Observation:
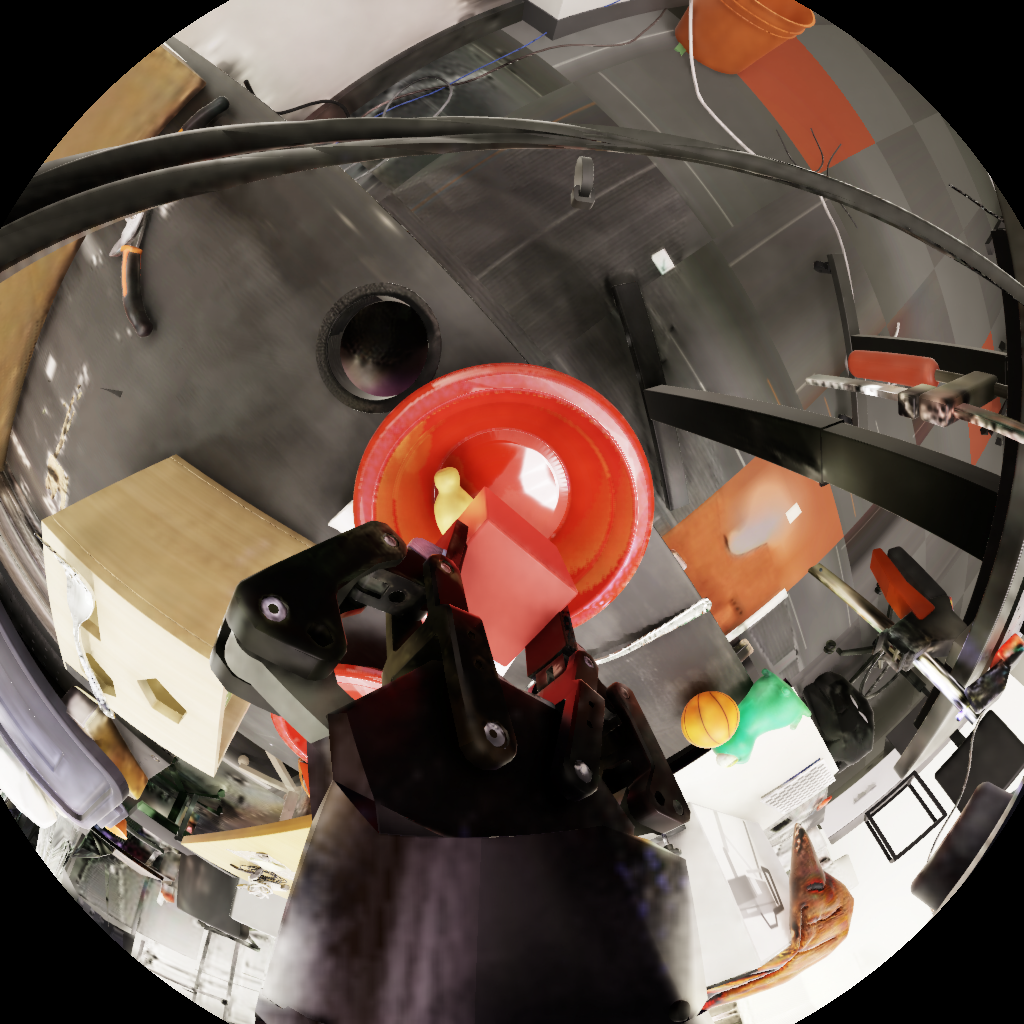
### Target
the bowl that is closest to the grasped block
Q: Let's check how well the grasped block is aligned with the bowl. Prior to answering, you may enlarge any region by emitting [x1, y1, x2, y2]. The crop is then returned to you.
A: [270, 220, 820, 770]
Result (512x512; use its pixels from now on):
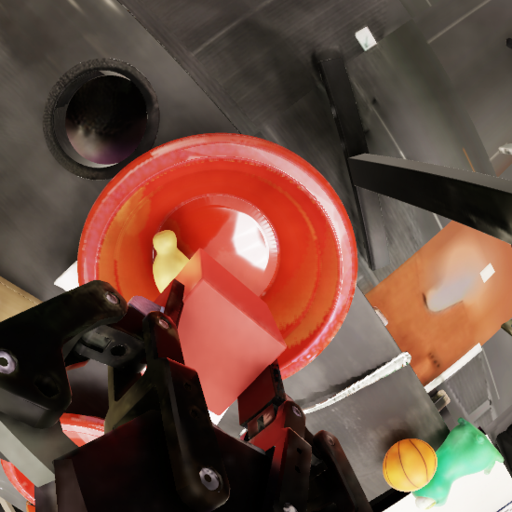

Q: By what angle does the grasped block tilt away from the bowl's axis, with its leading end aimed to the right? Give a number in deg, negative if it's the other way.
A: +0.2

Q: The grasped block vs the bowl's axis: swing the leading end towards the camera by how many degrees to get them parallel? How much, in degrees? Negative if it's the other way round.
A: +2.8

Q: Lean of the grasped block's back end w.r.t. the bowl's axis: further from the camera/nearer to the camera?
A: nearer

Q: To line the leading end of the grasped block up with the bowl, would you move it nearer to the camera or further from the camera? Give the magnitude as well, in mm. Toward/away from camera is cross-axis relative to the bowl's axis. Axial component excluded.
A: 0 mm
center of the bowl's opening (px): [219, 286]
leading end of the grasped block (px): [206, 309]
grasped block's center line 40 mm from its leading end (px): [208, 346]
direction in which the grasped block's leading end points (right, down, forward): [-0.07, -0.32, 0.95]
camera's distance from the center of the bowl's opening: 22.4 cm
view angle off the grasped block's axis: 24.3°
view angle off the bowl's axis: 23.9°
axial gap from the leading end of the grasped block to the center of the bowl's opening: 26 mm
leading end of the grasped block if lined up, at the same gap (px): [222, 306]
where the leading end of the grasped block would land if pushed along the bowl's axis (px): [205, 289]
